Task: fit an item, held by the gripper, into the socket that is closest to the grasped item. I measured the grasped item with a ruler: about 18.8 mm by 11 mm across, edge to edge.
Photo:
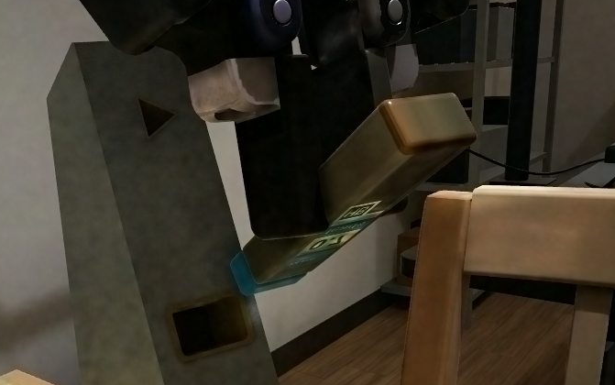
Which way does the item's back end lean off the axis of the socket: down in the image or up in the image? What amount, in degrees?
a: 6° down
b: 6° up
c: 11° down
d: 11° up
d

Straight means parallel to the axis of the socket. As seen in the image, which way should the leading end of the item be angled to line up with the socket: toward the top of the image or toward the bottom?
top

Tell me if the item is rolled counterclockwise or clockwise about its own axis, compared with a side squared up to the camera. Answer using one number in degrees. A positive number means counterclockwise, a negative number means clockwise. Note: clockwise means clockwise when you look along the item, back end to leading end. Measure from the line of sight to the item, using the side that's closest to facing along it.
-24

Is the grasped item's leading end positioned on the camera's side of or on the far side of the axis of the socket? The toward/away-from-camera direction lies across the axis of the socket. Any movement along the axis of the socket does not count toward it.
Far side

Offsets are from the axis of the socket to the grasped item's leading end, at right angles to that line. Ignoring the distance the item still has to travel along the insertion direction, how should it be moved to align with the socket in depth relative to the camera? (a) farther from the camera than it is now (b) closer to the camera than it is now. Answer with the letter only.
b

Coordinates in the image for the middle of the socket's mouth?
[211, 324]

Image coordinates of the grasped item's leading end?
[262, 273]

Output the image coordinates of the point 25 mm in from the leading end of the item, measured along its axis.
[305, 234]

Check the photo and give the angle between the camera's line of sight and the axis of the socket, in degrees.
26

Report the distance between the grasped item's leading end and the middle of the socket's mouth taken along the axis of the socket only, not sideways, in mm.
15

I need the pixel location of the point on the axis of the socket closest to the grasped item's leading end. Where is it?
[234, 317]

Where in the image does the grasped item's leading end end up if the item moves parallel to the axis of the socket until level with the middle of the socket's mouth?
[237, 283]
